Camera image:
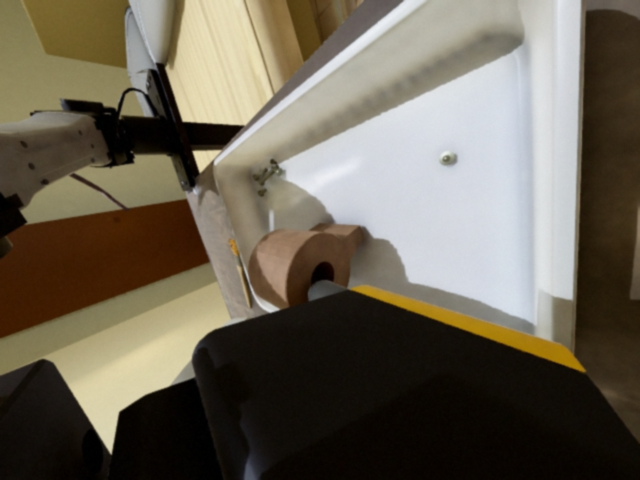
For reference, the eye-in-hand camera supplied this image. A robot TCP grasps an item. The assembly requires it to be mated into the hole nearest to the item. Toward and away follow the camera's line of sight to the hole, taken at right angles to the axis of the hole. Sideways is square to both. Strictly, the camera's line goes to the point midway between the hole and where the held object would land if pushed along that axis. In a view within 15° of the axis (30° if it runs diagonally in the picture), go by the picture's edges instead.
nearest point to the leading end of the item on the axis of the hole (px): x=324, y=278
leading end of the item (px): x=316, y=291
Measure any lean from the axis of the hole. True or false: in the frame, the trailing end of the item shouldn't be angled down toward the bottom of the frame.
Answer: True
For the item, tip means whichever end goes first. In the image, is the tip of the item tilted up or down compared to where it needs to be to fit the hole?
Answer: up
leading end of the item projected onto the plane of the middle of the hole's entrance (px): x=315, y=290
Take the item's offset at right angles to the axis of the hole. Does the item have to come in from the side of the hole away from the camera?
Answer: No
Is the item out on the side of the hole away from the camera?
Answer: No
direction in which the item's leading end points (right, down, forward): [-0.52, -0.12, 0.84]
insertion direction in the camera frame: [-0.71, -0.10, 0.70]
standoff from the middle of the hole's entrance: 1.3 mm
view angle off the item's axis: 37.2 deg
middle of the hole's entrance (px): x=323, y=278
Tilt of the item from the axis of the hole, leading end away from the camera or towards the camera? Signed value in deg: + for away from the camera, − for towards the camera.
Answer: 11.8
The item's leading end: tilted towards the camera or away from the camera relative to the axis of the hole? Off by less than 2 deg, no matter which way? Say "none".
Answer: away
